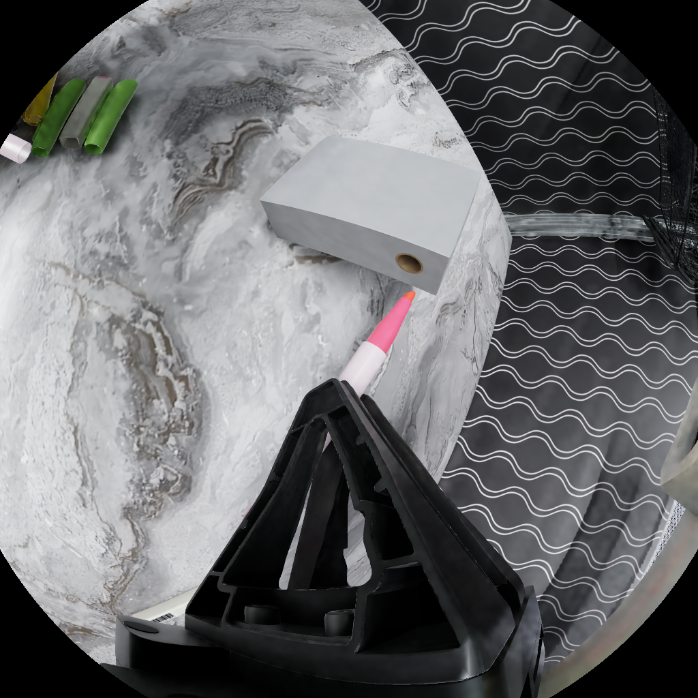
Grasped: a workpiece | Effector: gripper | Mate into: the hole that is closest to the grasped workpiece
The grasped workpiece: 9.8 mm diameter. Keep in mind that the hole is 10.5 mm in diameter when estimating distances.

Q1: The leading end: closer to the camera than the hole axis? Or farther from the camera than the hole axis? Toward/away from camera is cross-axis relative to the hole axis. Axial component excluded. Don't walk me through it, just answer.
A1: Closer
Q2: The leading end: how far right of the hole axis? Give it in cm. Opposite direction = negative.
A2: 0.58
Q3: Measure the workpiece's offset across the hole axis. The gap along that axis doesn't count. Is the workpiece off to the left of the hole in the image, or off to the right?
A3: It's off to the right.
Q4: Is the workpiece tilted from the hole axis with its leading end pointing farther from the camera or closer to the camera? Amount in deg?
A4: 1° closer
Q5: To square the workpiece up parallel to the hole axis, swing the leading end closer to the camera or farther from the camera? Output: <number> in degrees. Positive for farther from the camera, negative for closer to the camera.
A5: 1
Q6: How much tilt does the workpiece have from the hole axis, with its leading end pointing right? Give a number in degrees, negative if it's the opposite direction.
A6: 6
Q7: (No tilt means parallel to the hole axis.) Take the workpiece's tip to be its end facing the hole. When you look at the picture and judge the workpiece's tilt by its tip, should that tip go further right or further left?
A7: The tip should go further left.
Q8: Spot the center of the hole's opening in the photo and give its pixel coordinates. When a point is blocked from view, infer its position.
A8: [409, 263]
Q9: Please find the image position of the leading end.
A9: [412, 291]
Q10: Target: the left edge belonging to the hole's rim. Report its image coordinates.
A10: [397, 258]
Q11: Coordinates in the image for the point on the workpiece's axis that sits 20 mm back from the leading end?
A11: [385, 332]
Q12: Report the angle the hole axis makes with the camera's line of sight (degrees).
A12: 54
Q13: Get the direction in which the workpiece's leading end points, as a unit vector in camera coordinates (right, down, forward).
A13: [0.55, -0.80, 0.22]
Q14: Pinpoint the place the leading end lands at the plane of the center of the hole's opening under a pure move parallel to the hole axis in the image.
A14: [423, 266]
